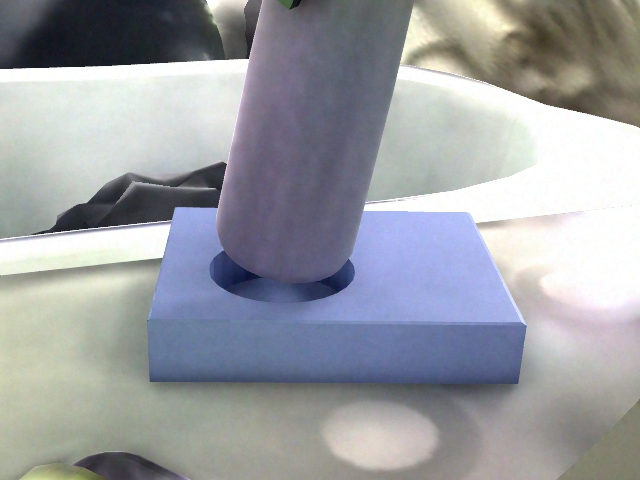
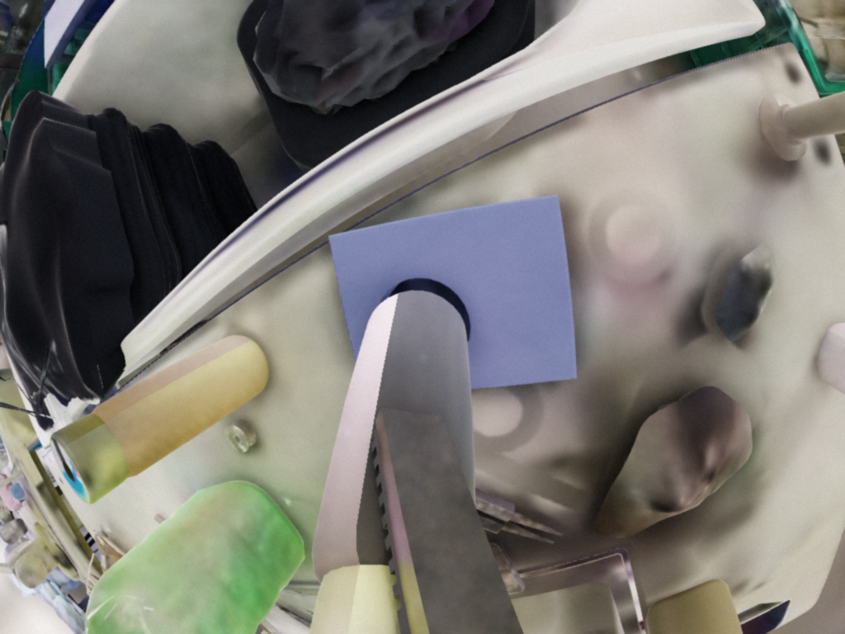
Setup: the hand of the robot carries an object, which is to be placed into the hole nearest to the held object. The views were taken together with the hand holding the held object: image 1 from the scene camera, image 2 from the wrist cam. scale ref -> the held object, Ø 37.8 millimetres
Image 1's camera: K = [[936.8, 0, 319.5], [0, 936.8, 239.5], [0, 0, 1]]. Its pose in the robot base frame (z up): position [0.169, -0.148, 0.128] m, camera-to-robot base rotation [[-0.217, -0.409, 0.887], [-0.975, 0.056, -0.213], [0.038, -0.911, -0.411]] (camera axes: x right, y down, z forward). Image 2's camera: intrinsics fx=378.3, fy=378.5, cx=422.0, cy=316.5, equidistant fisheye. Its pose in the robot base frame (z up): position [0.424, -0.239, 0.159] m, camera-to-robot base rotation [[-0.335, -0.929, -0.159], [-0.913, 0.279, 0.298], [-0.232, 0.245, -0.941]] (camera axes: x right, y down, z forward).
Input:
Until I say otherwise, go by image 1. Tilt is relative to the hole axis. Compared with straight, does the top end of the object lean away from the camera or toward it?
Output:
toward

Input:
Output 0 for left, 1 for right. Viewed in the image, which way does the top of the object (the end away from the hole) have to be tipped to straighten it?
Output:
0

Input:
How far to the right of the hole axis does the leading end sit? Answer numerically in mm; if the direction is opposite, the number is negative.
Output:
0.1
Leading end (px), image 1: [283, 241]
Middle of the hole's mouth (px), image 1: [282, 268]
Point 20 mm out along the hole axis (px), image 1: [283, 201]
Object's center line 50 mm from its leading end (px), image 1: [320, 78]
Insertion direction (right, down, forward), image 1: [-0.04, 0.91, 0.41]
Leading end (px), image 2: [416, 332]
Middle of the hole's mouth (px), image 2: [421, 326]
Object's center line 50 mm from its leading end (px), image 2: [407, 417]
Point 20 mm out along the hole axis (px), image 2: [408, 341]
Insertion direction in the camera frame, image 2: [0.23, -0.24, 0.94]
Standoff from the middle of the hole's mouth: 8.2 mm
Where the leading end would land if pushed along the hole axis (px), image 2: [421, 327]
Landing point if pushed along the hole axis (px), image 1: [282, 268]
